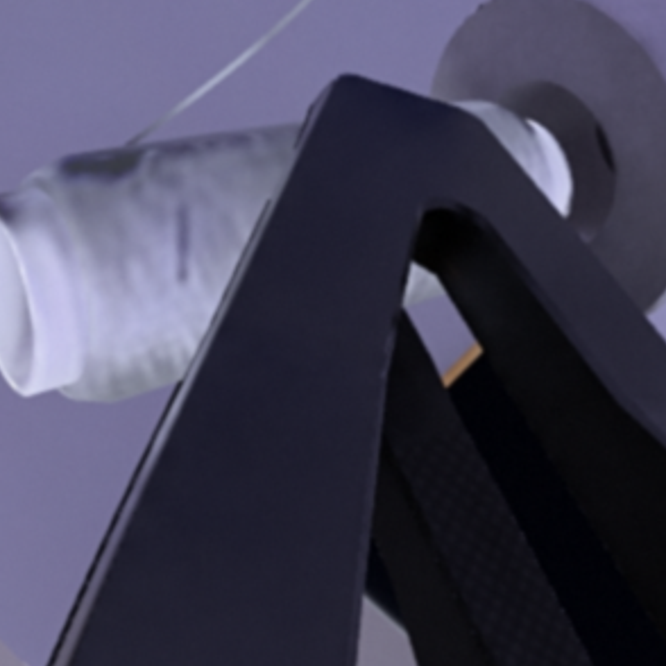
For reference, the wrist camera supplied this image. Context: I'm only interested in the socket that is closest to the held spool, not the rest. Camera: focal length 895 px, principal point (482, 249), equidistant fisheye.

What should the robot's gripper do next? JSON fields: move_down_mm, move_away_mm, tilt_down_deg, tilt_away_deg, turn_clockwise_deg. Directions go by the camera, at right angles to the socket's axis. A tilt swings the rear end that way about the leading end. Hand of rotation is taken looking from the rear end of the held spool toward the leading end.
{"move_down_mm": -0.7, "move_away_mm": 0.2, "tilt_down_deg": 4, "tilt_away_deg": 6, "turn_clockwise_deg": 0}
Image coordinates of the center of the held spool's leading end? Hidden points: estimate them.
(519, 181)
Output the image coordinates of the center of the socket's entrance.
(544, 166)
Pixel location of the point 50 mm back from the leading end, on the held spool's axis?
(95, 277)
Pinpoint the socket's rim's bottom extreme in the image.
(572, 249)
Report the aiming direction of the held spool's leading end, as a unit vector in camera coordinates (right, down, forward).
[0.66, -0.19, 0.73]
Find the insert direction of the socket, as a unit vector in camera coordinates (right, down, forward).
[0.70, -0.28, 0.65]
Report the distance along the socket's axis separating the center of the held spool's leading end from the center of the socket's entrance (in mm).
4.8 mm
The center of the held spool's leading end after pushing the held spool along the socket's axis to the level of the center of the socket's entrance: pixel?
(548, 172)
